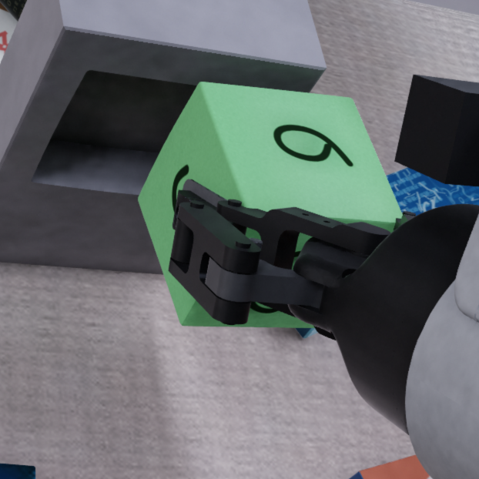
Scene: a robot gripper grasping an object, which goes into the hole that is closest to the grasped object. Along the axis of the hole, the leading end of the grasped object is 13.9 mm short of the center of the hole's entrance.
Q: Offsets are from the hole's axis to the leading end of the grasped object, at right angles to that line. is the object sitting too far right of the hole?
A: yes
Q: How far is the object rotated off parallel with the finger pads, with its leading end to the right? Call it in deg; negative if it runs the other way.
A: 0
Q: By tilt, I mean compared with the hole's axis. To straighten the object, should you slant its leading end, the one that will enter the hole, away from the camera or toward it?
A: toward
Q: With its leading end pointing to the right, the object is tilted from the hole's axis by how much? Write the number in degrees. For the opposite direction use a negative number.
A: -5
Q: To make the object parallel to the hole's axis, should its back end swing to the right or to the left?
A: left
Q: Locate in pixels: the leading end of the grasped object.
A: (242, 147)
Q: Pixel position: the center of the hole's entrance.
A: (142, 140)
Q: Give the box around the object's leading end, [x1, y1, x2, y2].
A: [134, 77, 352, 208]
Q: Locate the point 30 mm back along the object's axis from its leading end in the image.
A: (262, 202)
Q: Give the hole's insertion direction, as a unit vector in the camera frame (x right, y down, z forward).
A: [-0.19, -0.85, 0.49]
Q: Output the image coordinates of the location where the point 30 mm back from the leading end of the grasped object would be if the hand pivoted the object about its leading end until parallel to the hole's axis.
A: (256, 207)
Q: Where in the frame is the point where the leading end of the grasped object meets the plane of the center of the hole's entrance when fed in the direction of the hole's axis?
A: (235, 121)
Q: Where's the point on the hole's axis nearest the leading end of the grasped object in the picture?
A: (147, 166)
